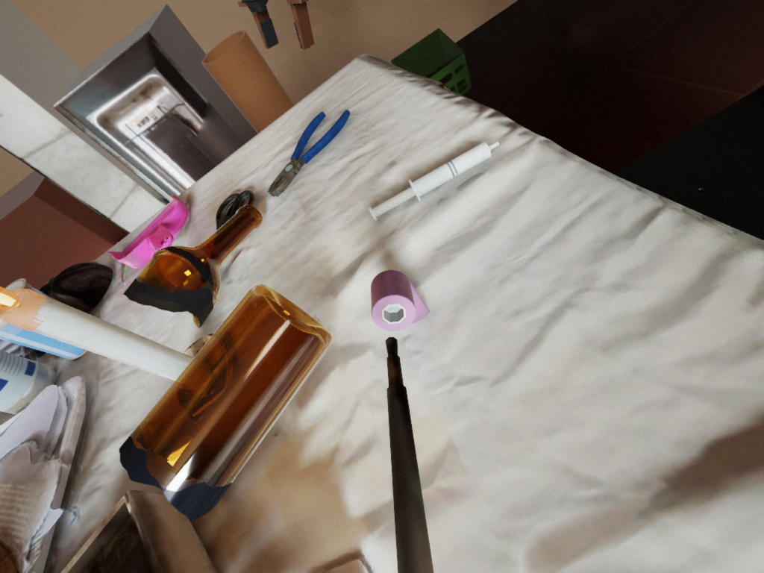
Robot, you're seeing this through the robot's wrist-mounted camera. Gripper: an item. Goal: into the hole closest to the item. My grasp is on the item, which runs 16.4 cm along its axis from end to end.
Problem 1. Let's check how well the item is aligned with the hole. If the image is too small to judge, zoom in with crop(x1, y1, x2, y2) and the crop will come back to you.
crop(350, 290, 460, 400)
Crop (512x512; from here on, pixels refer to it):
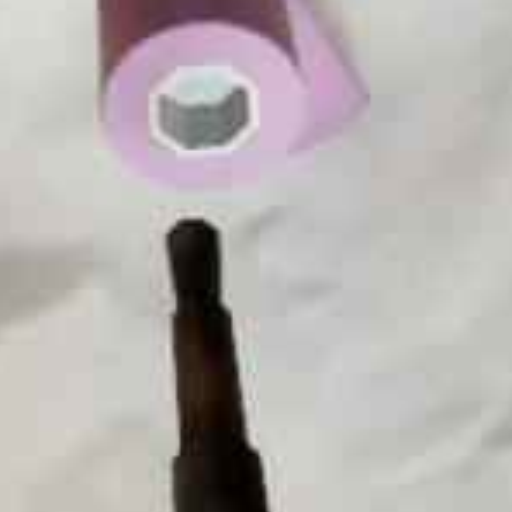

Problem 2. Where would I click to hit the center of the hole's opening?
(203, 111)

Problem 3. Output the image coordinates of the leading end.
(192, 239)

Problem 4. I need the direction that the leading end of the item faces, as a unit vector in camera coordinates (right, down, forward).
[-0.02, -0.31, 0.95]

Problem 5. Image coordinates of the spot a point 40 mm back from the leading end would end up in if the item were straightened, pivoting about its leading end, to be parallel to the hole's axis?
(219, 504)

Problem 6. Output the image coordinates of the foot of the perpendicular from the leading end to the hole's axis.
(219, 236)

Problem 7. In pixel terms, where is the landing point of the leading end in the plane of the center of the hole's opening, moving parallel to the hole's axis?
(179, 114)

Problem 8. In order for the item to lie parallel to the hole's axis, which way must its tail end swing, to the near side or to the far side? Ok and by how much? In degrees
Far side, 13 degrees

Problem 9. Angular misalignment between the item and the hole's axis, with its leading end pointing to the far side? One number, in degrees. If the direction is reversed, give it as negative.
13

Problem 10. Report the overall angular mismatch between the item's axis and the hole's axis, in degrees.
13 degrees
